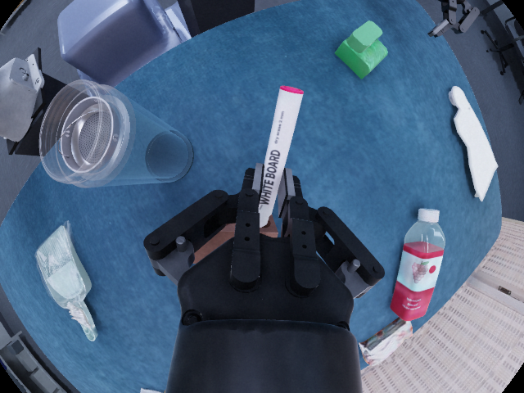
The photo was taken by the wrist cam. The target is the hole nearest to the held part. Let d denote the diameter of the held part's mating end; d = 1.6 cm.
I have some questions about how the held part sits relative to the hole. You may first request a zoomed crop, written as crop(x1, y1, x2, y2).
crop(220, 150, 320, 250)
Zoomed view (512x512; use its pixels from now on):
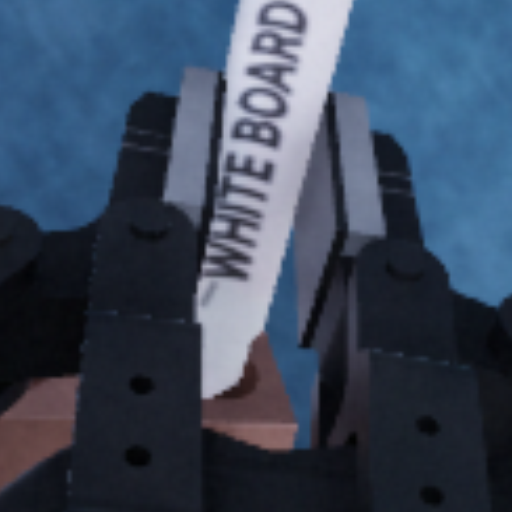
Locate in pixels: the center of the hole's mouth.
[216, 371]
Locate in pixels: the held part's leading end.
[202, 386]
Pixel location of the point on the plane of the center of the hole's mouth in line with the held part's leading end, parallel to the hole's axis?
[201, 391]
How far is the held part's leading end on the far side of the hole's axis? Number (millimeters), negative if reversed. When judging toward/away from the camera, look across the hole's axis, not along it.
-7
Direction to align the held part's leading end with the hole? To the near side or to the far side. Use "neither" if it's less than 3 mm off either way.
Far side
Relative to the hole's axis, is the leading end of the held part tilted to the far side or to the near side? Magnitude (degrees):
7.2 degrees to the far side
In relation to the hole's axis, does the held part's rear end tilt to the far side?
No
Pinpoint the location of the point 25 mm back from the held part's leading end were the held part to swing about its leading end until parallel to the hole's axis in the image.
[228, 278]
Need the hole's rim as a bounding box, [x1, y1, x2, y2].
[173, 344, 258, 399]
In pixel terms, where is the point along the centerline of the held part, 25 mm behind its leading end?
[226, 289]
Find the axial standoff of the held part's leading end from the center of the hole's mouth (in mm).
1
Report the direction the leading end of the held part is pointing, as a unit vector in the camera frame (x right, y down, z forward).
[-0.17, 0.77, 0.61]
